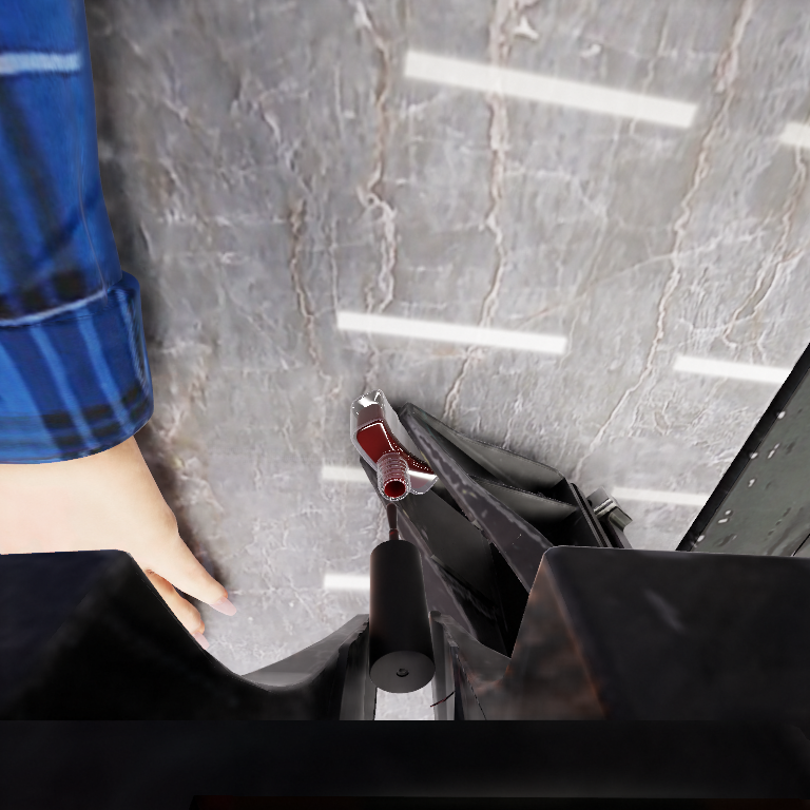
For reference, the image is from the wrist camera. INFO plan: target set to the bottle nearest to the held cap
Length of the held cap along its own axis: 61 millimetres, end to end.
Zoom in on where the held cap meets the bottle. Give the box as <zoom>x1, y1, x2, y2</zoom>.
<zoom>310, 450, 460, 600</zoom>
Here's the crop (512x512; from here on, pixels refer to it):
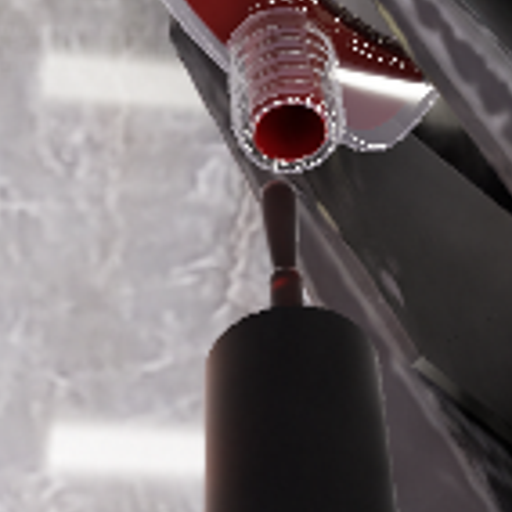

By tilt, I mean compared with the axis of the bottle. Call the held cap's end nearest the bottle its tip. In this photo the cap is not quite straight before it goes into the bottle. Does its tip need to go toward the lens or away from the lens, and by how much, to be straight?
Toward the lens, 5°

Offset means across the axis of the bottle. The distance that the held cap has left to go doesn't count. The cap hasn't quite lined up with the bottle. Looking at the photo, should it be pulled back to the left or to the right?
It should be pulled back to the right.

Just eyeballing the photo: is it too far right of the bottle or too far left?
It's too far left.

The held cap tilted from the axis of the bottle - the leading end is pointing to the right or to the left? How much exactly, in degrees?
0 deg

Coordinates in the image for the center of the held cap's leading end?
[278, 191]

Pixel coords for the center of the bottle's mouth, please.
[290, 133]

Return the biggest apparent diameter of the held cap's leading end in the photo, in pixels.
39

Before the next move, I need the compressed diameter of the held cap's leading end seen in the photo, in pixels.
31

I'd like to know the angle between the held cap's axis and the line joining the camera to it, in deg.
37

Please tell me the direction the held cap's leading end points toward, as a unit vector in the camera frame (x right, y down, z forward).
[-0.06, -0.43, 0.90]

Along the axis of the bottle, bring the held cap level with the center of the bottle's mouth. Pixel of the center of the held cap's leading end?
[274, 133]

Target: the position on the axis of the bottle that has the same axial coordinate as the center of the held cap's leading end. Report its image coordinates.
[294, 191]
